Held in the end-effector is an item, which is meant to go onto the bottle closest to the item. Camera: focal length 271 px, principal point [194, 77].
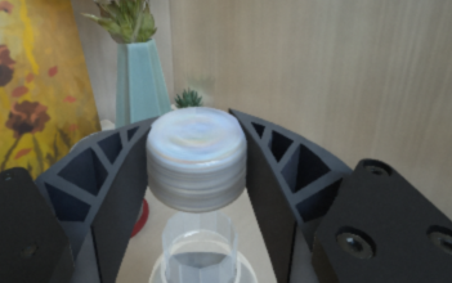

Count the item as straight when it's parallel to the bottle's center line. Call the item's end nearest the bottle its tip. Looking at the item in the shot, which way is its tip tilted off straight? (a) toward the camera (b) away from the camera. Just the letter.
b

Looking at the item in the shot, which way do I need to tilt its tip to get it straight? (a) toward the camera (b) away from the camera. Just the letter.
a

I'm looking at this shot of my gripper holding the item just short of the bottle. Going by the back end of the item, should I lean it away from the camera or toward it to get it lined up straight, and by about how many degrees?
Away from the camera, 4°

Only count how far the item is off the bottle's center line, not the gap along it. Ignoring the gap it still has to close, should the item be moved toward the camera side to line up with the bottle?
No
